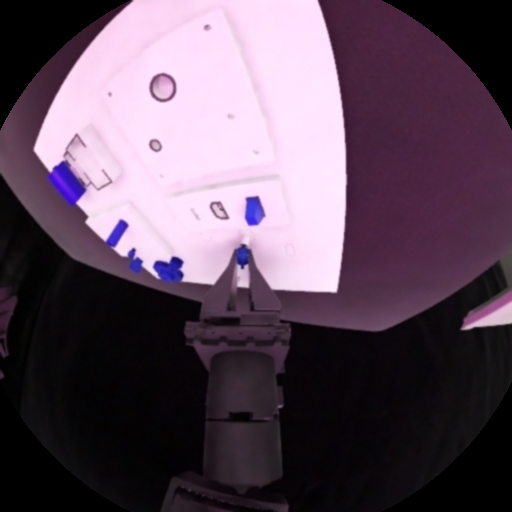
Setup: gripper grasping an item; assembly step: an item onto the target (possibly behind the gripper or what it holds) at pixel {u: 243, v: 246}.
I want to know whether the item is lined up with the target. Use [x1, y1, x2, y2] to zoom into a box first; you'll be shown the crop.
[190, 210, 290, 310]
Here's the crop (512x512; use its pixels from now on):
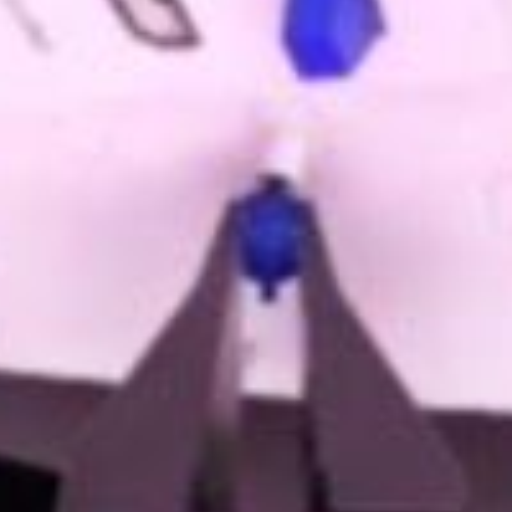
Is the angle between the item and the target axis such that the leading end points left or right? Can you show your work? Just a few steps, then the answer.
Leading end at [270, 207]
20 mm back along its center line: [268, 292]
If it were straight, that would be at [246, 290]
The difference has a component of 22.0 px right
At about 5.12 px/mm, that's 22.0 / 5.12 = 4.3 mm
Its tail end leans asin(4.3 / 20) = 12° that way, so its leading end points left
Answer: Left
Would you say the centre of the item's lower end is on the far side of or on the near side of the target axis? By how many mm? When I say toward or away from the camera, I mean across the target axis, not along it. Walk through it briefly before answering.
Leading end at [270, 207], target at [275, 187]
Gap along the axis ≈ 2.5 mm
Pushed straight on, it lands at [273, 198]
Its miss has a component of 10.9 px to the far side
Scale that way ≈ 2.65 px/mm
Offset = 10.9 / 2.65 = 4.1 mm
Answer: 4.1 mm to the far side
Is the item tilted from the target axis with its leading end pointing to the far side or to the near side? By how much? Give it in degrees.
3° to the far side
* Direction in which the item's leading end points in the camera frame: [-0.01, -0.84, 0.54]
